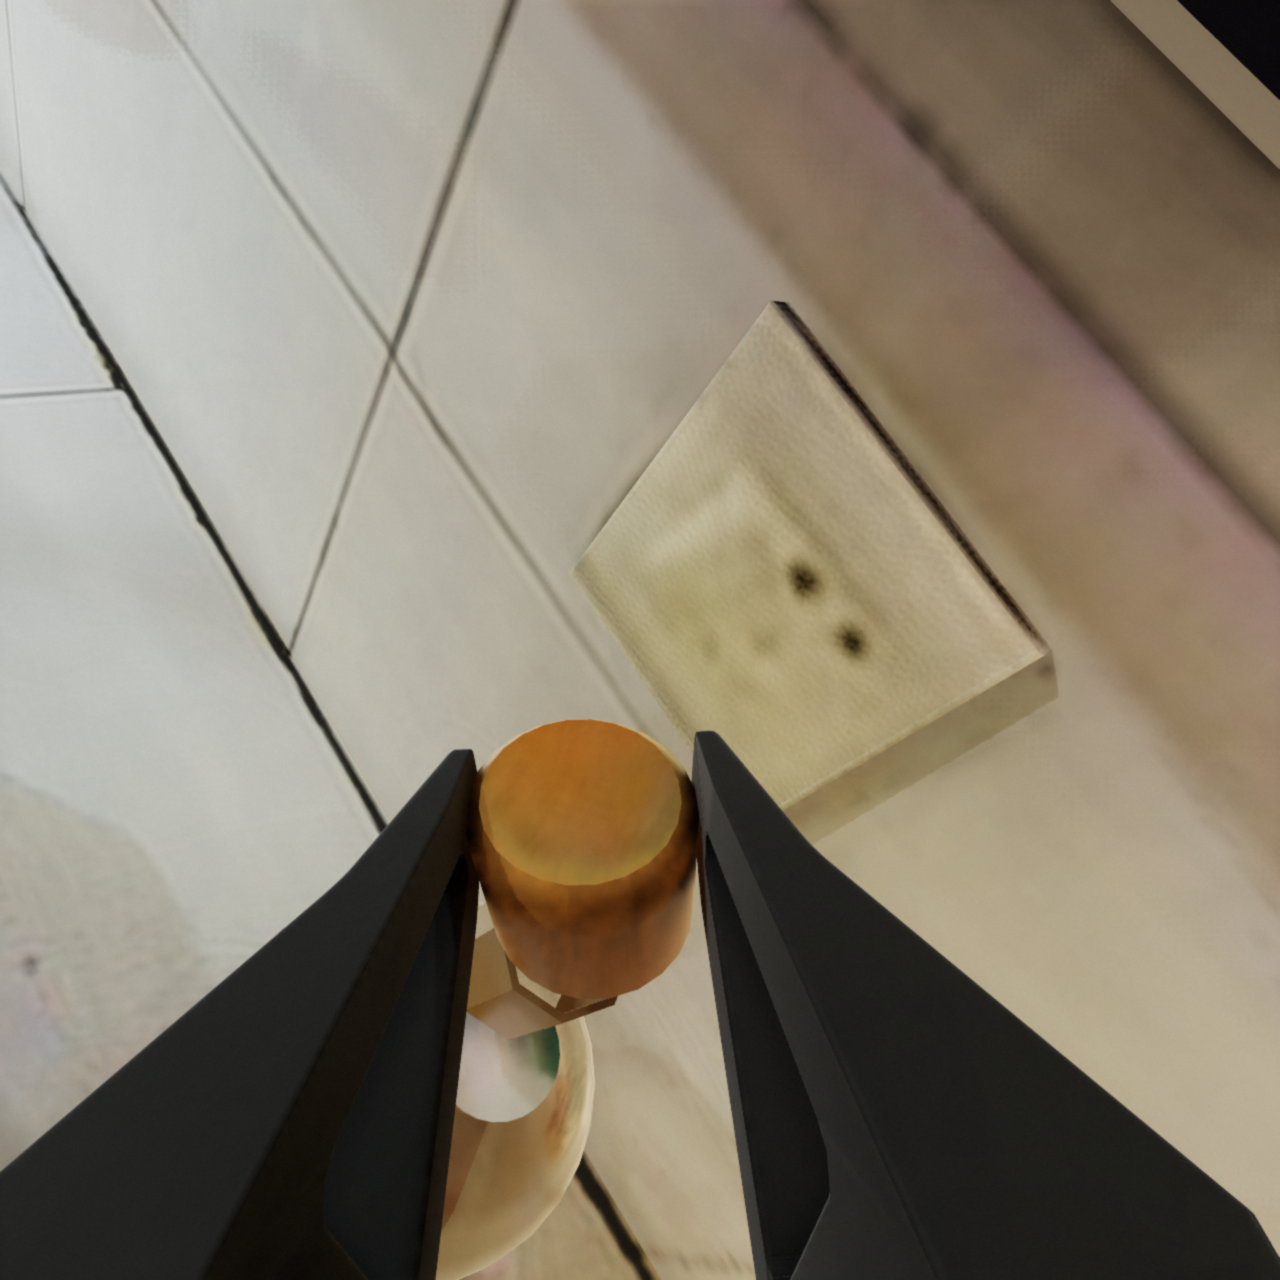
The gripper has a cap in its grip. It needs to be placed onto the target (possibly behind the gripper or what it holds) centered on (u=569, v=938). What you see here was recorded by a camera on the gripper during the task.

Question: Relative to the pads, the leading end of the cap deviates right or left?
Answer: left
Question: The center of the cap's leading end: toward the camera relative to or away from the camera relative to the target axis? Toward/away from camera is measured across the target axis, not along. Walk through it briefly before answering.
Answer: Leading end at x=593, y=896, target at x=569, y=938
Gap along the axis ≈ 19.6 mm
Pushed straight on, it lands at x=544, y=923
Its miss has a component of 17.2 px toward the camera
Scale that way ≈ 4.89 px/mm
Offset = 17.2 / 4.89 = 3.5 mm
Answer: toward
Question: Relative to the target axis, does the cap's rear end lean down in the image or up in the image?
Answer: up
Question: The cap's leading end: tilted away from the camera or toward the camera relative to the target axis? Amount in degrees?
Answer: 18° away
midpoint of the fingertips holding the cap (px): x=585, y=770
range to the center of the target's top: 14.9 cm
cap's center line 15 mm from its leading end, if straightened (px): x=638, y=871
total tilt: 31°
